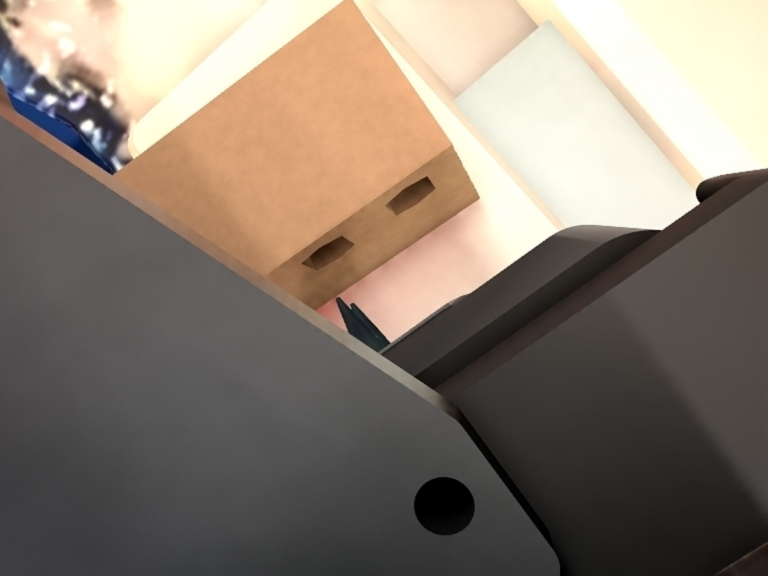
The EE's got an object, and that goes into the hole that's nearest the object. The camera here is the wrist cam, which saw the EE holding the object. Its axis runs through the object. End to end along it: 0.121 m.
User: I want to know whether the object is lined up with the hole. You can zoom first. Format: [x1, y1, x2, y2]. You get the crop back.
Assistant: [220, 220, 410, 410]
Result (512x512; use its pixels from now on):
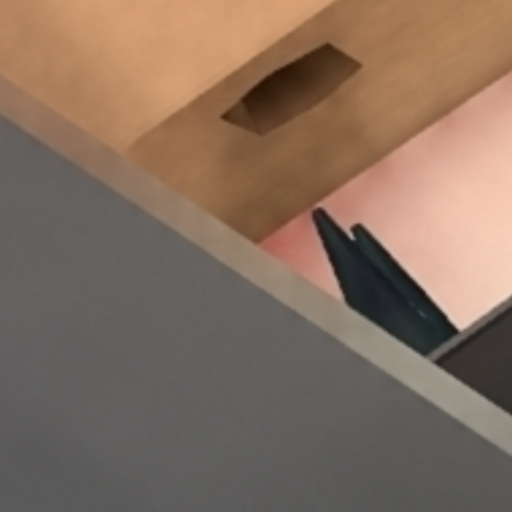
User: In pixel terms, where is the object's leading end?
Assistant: [335, 217]
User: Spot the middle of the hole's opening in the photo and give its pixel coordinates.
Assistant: [293, 91]
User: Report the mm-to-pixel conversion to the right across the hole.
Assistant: 12.0
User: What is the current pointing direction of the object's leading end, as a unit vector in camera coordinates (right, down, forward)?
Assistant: [-0.53, -0.82, 0.24]
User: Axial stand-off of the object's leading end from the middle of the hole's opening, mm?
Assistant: 12.1 mm
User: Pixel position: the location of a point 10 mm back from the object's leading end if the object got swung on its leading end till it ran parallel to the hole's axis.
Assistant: [398, 322]
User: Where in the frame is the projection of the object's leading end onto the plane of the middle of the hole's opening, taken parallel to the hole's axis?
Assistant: [262, 95]
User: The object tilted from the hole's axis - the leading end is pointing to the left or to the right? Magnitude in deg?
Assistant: Left, 1°
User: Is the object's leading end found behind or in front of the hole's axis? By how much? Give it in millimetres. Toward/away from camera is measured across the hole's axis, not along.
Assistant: In front, 2.9 mm
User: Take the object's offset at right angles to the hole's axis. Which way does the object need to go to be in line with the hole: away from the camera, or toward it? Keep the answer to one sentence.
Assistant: It needs to go away from the camera.
